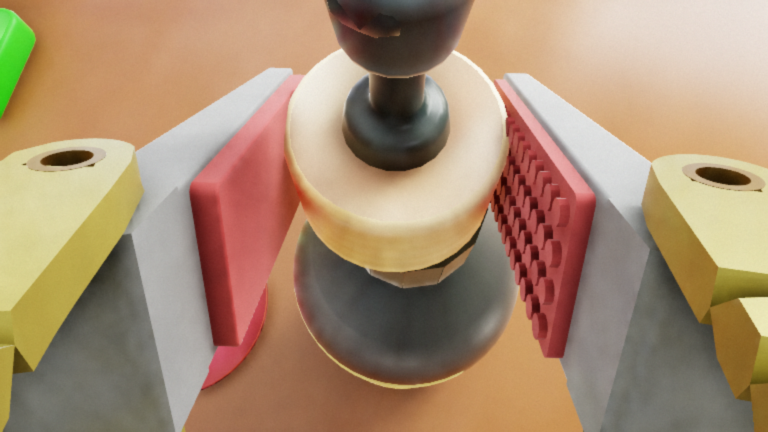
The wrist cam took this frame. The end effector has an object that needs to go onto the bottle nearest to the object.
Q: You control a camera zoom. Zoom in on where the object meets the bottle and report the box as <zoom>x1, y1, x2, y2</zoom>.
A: <zoom>190, 0, 580, 390</zoom>
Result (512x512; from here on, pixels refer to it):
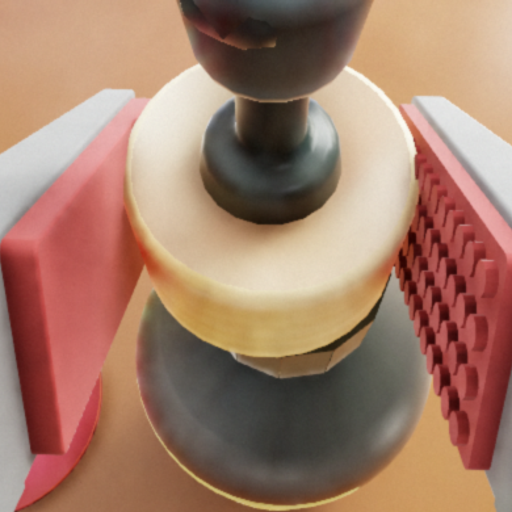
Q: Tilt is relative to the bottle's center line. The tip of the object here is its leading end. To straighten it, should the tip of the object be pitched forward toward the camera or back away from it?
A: The tip should be pitched back away from the camera.
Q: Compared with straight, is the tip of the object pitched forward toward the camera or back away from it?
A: The tip is pitched forward toward the camera.
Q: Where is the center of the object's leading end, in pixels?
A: (268, 242)
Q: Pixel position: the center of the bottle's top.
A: (293, 262)
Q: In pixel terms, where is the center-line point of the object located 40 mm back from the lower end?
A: (272, 62)
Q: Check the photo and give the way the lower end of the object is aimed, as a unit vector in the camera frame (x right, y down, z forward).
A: [0.01, 0.39, 0.92]
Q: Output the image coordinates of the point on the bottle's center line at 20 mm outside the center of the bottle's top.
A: (299, 211)
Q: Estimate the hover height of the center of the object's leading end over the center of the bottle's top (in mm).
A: 8.4 mm
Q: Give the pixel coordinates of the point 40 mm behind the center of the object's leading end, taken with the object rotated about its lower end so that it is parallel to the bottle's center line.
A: (271, 91)
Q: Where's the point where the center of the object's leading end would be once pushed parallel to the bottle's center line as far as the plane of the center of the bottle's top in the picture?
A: (268, 261)
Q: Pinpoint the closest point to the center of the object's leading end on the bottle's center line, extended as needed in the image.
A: (295, 243)
